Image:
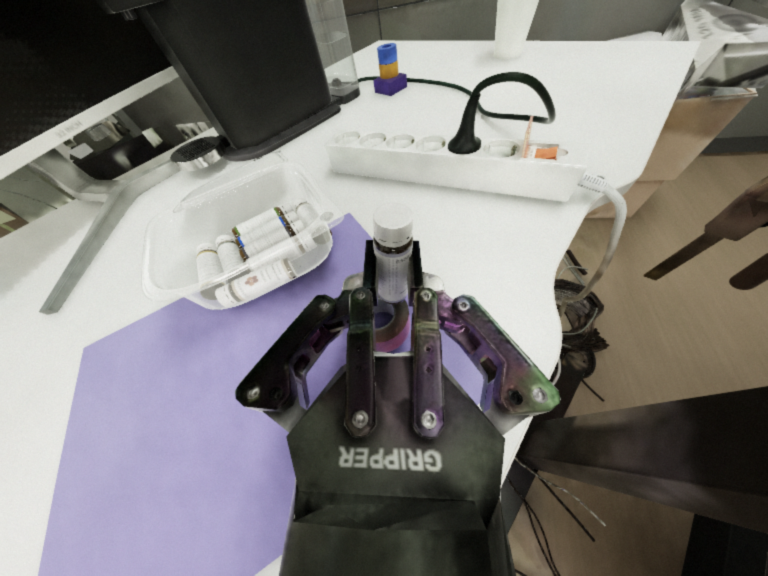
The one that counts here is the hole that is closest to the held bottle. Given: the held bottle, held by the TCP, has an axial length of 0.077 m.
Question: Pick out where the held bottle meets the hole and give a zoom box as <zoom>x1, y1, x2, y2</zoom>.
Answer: <zoom>310, 180, 490, 360</zoom>
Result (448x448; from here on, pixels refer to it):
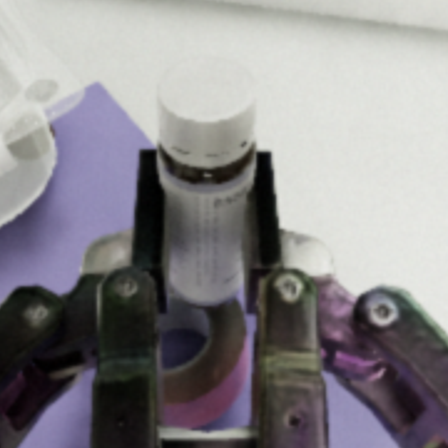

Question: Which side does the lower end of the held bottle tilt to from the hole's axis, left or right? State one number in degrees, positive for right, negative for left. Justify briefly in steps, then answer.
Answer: Lower end at [206, 280]
50 mm back along its center line: [206, 173]
If it were straight, that would be at [183, 174]
The difference has a component of 22.0 px right
At about 4.02 px/mm, that's 22.0 / 4.02 = 5.5 mm
Its tail end leans asin(5.5 / 50) = 6° that way, so its lower end points left
So: -6

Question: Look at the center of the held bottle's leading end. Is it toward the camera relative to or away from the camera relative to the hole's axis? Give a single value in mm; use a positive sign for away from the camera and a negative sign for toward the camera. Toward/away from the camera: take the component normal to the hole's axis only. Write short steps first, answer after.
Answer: Lower end at [206, 280], hole at [169, 331]
Gap along the axis ≈ 13.5 mm
Pushed straight in, it lands at [210, 301]
Its miss has a component of 17.6 px away from the camera
Scale that way ≈ 2.6 px/mm
Offset = 17.6 / 2.6 = 6.8 mm
So: 6.8

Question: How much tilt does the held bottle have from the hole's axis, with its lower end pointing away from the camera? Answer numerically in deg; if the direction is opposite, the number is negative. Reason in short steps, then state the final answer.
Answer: Lower end at [206, 280]
50 mm back along its center line: [206, 173]
If it were straight, that would be at [183, 174]
The difference has a component of 4.4 px toward the camera
At about 3.0 px/mm, that's 4.4 / 3.0 = 1.5 mm
Its tail end leans asin(1.5 / 50) = 2° that way, so its lower end points away from the camera
So: 2

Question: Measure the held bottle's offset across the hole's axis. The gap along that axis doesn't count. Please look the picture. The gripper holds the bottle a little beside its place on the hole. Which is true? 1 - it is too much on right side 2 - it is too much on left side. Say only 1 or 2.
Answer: 1

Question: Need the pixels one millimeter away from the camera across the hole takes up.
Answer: 2.7

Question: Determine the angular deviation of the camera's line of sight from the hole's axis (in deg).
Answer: 29°
